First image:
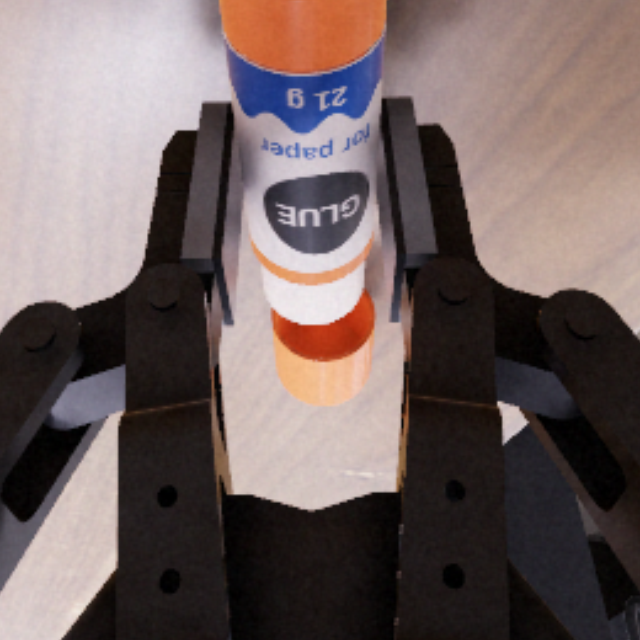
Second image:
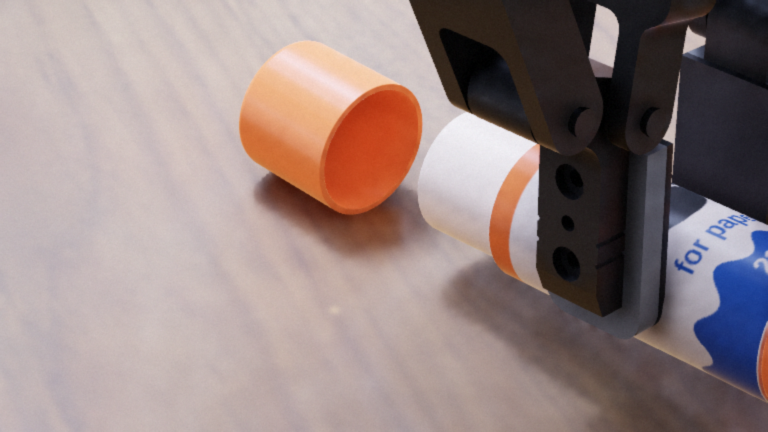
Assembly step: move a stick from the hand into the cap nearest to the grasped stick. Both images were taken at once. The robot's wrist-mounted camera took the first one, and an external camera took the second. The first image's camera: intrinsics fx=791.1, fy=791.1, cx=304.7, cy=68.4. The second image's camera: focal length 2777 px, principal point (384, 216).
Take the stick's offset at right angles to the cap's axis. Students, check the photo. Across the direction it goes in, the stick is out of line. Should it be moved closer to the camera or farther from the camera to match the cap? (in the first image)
Farther
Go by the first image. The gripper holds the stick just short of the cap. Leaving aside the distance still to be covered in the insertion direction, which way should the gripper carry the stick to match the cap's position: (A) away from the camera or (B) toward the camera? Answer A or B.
A
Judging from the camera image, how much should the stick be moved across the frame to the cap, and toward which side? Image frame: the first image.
2 mm toward the right
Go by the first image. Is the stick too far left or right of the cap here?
left
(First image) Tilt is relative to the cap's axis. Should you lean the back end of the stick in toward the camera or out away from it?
away
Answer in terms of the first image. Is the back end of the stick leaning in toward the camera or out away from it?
toward
